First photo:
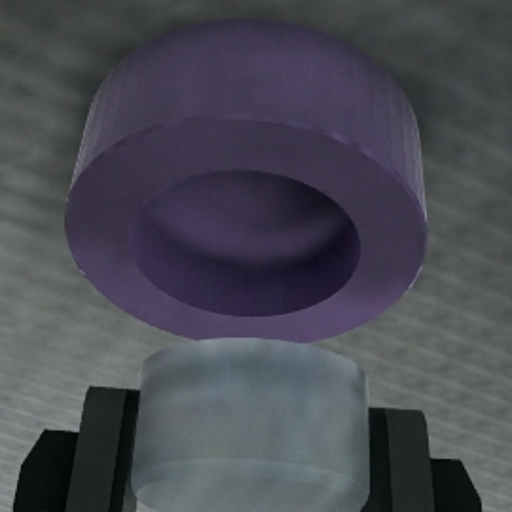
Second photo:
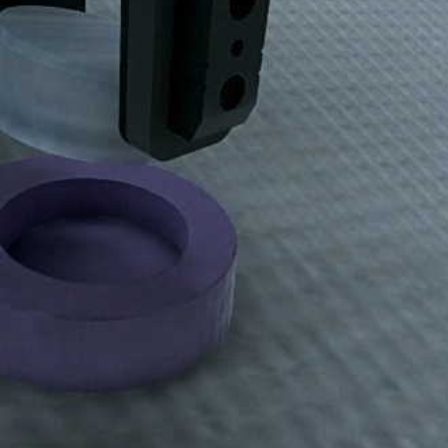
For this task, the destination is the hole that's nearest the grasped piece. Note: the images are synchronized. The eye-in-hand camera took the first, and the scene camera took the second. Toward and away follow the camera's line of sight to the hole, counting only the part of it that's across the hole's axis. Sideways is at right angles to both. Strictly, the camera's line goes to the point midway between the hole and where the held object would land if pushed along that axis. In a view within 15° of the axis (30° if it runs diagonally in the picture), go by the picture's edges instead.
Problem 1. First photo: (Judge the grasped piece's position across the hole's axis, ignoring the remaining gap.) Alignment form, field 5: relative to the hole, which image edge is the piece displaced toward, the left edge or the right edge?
Right edge
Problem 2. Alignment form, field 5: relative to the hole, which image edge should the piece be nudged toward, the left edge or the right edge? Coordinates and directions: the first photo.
Left edge
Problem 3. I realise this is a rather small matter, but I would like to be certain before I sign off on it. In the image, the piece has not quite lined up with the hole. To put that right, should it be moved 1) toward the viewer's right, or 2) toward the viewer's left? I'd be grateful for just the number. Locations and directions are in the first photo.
2
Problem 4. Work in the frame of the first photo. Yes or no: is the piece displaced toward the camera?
No
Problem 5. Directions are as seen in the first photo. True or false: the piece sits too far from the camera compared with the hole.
True
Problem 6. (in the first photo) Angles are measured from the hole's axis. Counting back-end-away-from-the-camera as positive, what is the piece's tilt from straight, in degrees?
11 degrees
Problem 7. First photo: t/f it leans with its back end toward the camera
false
